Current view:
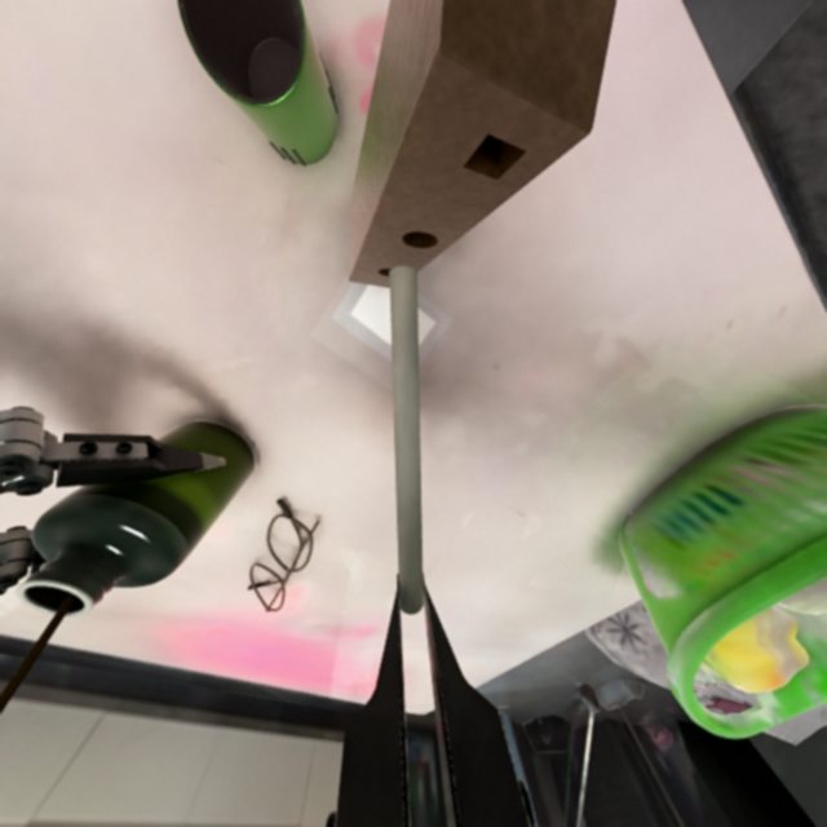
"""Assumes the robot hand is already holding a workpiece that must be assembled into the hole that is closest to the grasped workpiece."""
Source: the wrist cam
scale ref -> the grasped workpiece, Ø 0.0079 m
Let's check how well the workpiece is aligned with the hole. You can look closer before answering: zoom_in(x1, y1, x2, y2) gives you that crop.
zoom_in(330, 180, 530, 380)
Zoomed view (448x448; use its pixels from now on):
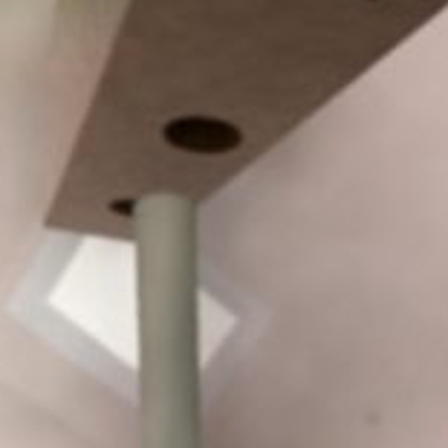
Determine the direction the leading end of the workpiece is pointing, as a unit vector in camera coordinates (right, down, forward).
[-0.02, -0.99, -0.11]
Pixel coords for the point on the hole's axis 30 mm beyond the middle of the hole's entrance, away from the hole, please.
(184, 389)
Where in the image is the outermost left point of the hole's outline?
(161, 132)
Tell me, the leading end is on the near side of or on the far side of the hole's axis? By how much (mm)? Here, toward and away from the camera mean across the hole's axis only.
far side, 1.8 mm
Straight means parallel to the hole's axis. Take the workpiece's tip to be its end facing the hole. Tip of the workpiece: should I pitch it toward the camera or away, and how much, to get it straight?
Toward, 6.7°
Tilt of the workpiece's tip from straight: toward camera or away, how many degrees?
Away, 6.7°
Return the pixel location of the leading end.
(164, 205)
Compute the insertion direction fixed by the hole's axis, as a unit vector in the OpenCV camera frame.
[0.07, -0.97, -0.22]
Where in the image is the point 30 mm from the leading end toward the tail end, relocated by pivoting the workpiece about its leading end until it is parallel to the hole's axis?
(150, 442)
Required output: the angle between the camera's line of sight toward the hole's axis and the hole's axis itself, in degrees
68.2 deg
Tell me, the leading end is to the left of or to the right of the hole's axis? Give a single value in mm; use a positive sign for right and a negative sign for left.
-4.1
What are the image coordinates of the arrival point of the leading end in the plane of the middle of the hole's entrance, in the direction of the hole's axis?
(168, 139)
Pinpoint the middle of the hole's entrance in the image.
(202, 136)
